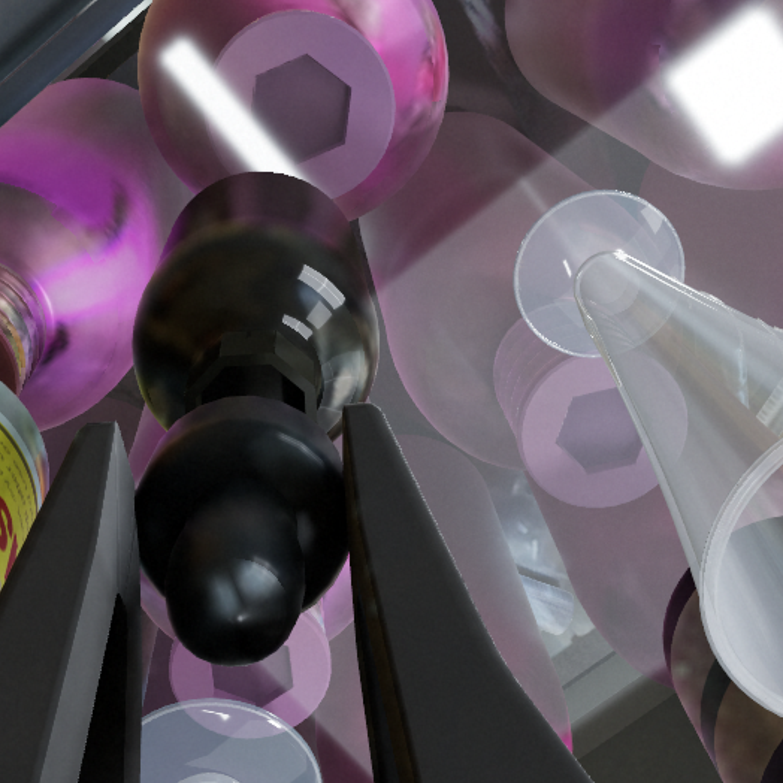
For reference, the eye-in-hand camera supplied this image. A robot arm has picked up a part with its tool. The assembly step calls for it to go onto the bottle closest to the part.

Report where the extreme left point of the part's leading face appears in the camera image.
(143, 485)

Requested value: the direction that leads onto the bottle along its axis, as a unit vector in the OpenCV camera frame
[-0.06, -0.30, 0.95]

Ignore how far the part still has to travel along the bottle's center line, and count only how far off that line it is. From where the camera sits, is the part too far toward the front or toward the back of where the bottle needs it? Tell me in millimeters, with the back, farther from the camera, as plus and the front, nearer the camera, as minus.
+2 mm

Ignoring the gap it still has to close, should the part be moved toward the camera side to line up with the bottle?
Yes

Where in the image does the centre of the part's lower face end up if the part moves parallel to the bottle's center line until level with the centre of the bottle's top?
(251, 428)

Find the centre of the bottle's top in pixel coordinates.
(251, 416)

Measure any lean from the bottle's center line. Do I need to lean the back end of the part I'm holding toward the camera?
No.

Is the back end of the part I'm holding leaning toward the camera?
Yes.

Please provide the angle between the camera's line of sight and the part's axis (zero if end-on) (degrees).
16.8

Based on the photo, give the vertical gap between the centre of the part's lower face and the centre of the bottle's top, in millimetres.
18

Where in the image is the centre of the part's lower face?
(246, 492)

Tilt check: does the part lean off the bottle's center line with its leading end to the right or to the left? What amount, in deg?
0.7° right

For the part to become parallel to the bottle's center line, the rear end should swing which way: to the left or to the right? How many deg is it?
0.7° right

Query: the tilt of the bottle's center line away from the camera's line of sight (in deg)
21.9

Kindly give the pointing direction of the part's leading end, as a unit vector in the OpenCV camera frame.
[-0.06, -0.16, 0.99]

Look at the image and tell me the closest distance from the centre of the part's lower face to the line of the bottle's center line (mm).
2

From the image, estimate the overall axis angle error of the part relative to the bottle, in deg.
8.8
